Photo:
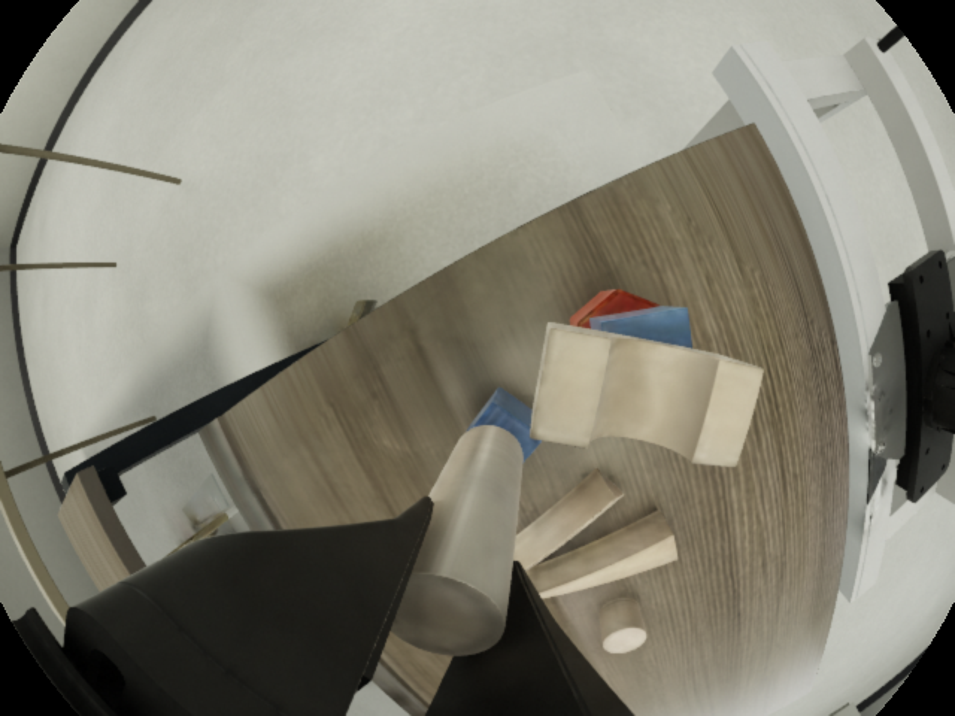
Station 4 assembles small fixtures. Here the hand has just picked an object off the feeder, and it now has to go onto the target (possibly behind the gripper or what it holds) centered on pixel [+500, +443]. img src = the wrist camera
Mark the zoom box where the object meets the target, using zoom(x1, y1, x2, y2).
zoom(330, 310, 700, 680)
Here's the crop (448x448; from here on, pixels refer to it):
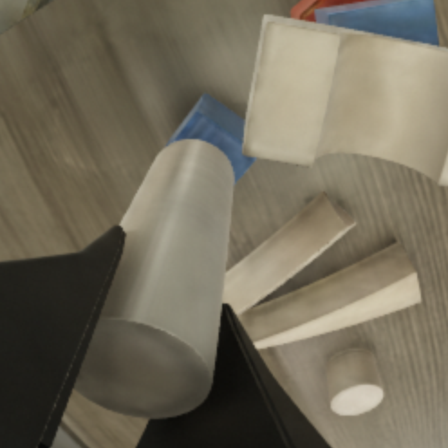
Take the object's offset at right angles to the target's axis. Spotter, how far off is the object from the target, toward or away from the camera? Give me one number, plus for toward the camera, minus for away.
-2 mm
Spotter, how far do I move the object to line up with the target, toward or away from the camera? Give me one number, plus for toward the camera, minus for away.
+2 mm
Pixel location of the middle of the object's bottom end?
(192, 177)
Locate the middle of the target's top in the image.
(206, 161)
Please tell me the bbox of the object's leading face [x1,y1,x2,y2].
[151, 138, 234, 214]
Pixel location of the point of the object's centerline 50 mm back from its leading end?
(167, 259)
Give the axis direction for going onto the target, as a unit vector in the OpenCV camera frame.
[0.16, -0.15, 0.97]
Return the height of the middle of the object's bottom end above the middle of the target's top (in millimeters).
14 mm
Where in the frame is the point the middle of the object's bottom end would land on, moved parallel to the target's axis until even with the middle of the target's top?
(197, 162)
